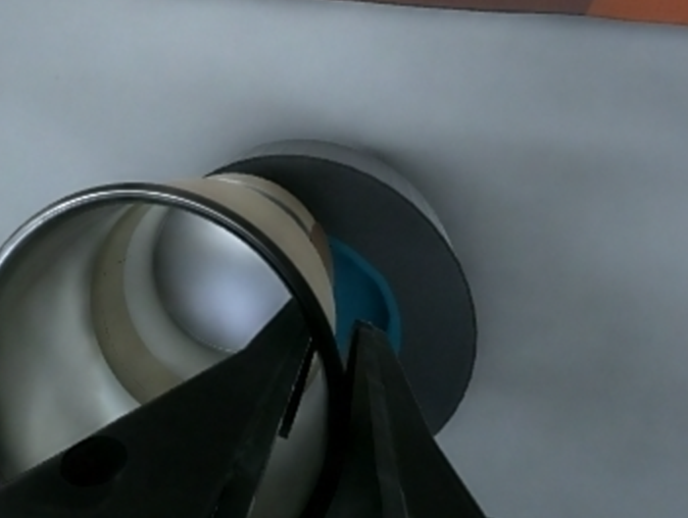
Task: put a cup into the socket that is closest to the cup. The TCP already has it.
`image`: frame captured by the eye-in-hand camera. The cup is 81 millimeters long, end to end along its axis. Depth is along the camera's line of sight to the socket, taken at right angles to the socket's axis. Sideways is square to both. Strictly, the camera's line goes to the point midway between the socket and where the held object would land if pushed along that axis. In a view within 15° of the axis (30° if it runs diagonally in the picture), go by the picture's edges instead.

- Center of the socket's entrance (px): [291, 322]
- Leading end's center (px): [237, 264]
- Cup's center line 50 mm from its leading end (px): [190, 323]
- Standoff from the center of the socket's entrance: 5.3 mm
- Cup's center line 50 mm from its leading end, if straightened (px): [183, 349]
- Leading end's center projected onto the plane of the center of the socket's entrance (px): [241, 258]

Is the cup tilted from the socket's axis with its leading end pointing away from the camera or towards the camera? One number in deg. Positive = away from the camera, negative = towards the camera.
8

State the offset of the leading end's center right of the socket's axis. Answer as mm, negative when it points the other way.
-26.7

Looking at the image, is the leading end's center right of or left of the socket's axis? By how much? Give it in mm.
Left, 26.7 mm

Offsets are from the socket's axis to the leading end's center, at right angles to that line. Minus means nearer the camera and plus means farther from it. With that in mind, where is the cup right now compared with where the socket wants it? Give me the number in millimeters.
-14.3 mm

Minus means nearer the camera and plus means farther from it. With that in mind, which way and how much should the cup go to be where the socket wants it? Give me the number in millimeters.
+14.3 mm
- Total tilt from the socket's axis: 8 degrees
